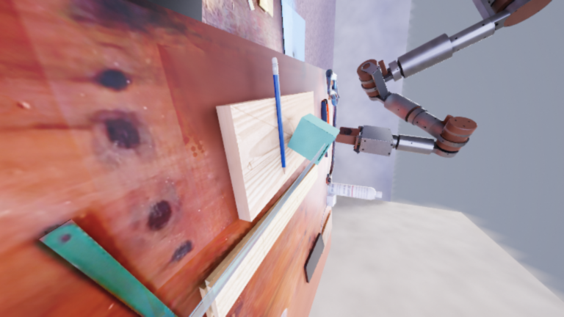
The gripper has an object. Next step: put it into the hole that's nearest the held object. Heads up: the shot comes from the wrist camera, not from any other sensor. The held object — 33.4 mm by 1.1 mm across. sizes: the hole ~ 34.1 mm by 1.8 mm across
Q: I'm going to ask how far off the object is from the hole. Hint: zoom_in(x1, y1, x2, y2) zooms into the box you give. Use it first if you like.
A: zoom_in(270, 110, 370, 210)
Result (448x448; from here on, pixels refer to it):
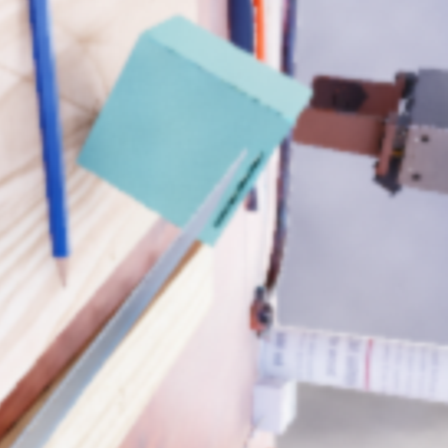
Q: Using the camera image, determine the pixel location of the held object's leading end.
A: x=224, y=187
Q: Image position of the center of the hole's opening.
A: x=237, y=191
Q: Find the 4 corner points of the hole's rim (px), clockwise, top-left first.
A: x=260, y=151, x=264, y=154, x=216, y=229, x=212, y=226
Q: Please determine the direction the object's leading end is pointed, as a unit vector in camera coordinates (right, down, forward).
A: [0.41, -0.34, 0.84]
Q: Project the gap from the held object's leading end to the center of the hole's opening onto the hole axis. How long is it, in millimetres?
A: Can't tell exactly at this size: roughly 0 to 12 mm. A closer look would help.
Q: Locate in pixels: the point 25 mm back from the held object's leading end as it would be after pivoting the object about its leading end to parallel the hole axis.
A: x=206, y=212
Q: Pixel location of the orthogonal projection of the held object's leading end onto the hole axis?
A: x=235, y=195
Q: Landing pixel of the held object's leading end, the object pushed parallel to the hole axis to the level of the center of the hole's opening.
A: x=227, y=184
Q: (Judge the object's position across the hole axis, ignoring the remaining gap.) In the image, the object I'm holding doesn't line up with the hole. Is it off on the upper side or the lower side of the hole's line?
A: upper
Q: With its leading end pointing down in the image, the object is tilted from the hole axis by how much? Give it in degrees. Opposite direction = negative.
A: 1
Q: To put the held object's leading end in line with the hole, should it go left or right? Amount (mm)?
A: 3.9 mm right
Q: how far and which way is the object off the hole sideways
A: 3.9 mm left
